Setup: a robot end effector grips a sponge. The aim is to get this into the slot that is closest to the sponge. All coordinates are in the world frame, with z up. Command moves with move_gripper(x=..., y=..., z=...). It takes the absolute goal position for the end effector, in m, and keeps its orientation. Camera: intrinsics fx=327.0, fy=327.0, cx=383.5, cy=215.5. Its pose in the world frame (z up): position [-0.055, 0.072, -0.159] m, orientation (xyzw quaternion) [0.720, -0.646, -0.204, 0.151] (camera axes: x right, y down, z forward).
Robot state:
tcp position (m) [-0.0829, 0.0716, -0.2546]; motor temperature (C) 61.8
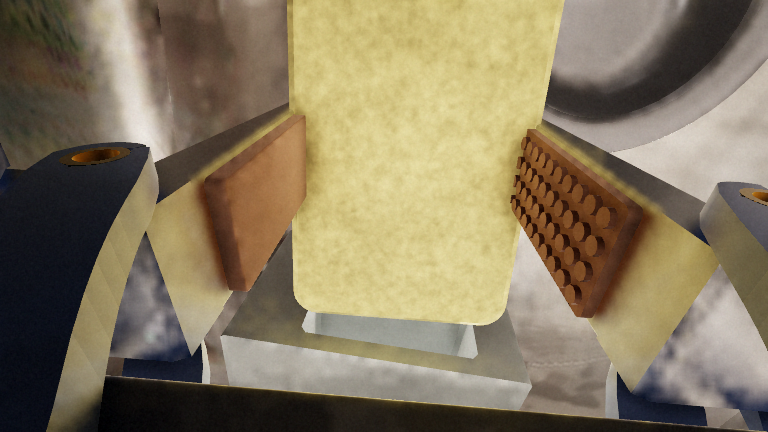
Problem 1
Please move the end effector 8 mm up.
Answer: move_gripper(x=-0.0829, y=0.0716, z=-0.2466)
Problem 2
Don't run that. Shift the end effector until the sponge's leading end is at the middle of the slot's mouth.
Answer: move_gripper(x=-0.1034, y=0.0727, z=-0.2664)
